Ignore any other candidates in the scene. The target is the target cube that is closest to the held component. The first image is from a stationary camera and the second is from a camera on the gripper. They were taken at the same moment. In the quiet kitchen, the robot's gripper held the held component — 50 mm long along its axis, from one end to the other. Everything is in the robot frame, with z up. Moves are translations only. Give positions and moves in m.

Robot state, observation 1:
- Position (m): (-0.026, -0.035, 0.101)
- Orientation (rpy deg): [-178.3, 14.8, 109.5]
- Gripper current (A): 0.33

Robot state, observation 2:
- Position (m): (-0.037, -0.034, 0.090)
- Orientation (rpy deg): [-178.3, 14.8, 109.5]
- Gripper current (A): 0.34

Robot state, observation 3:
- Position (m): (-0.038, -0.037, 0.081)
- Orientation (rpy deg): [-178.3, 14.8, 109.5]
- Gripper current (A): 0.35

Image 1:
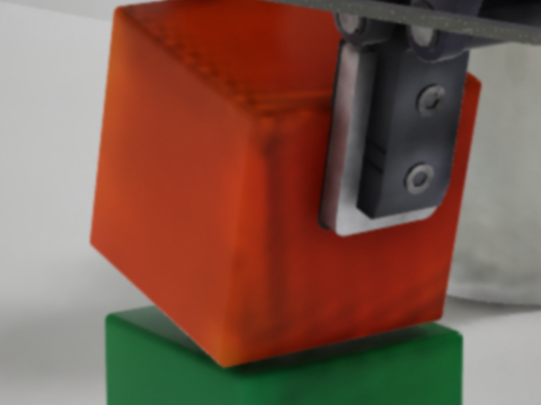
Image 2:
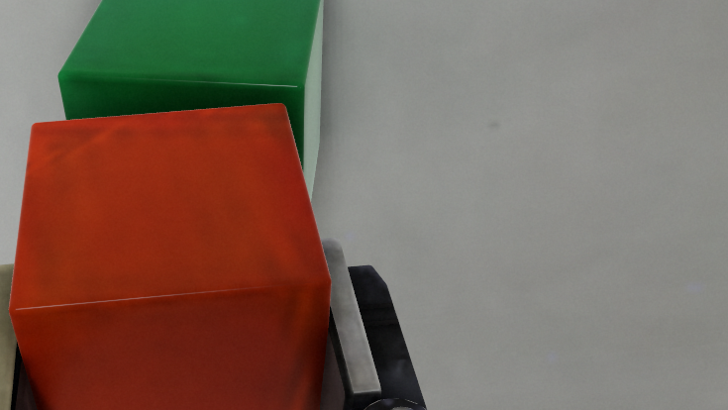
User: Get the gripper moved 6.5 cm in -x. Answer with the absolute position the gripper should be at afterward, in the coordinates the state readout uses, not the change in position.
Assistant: (-0.103, -0.037, 0.081)
